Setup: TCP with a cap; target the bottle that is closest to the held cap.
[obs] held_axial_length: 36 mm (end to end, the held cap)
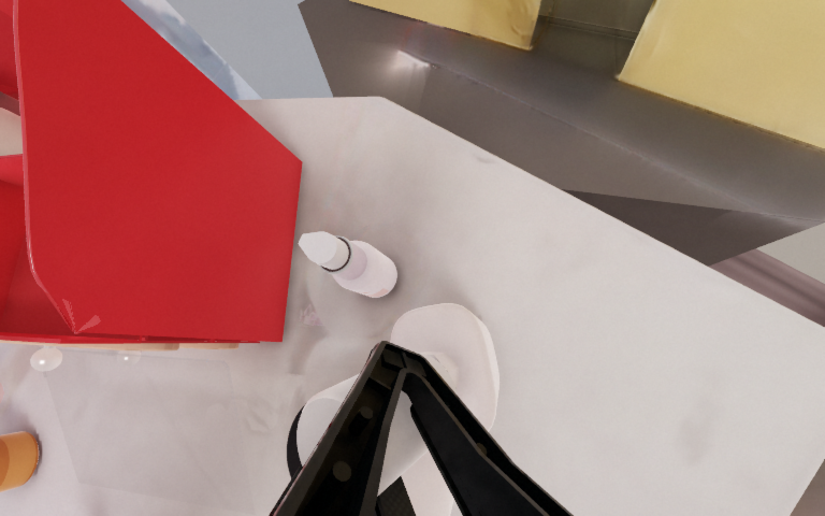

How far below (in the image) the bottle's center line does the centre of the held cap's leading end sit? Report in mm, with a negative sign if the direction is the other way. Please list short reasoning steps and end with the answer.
Leading end at x=418, y=395, bottle at x=421, y=381
Gap along the axis ≈ 26.5 mm
Pushed straight on, it lands at x=434, y=385
Its miss has a component of 4.1 px toward the bottom of the picture
Scale that way ≈ 2.87 px/mm
Offset = 4.1 / 2.87 = 1.4 mm
So: 1.4
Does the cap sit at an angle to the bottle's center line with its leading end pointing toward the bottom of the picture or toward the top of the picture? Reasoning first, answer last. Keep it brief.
Leading end at x=418, y=395
10 mm back along its center line: x=400, y=407
If it were straight, that would be at x=410, y=400
The difference has a component of 8.1 px toward the bottom of the picture
At about 3.88 px/mm, that's 8.1 / 3.88 = 2.1 mm
Its tail end leans asin(2.1 / 10) = 12° that way, so its leading end points toward the top of the picture
So: up
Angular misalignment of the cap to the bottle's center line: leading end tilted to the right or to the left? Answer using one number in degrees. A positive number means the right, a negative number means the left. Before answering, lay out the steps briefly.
Leading end at x=418, y=395
10 mm back along its center line: x=400, y=407
If it were straight, that would be at x=410, y=400
The difference has a component of 11.3 px to the left
At about 3.55 px/mm, that's 11.3 / 3.55 = 3.2 mm
Its tail end leans asin(3.2 / 10) = 19° that way, so its leading end points to the right
So: 19
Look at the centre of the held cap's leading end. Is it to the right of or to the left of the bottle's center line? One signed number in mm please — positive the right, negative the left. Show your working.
Leading end at x=418, y=395, bottle at x=421, y=381
Gap along the axis ≈ 26.5 mm
Pushed straight on, it lands at x=434, y=385
Its miss has a component of 12.6 px to the right
Scale that way ≈ 2.69 px/mm
Offset = 12.6 / 2.69 = 4.7 mm
So: 4.7
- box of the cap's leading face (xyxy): [383, 352, 458, 440]
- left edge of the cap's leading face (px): x=383, y=389
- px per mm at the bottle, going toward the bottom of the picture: 2.9
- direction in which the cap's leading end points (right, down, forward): [0.52, -0.02, 0.85]
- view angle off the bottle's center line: 13 deg
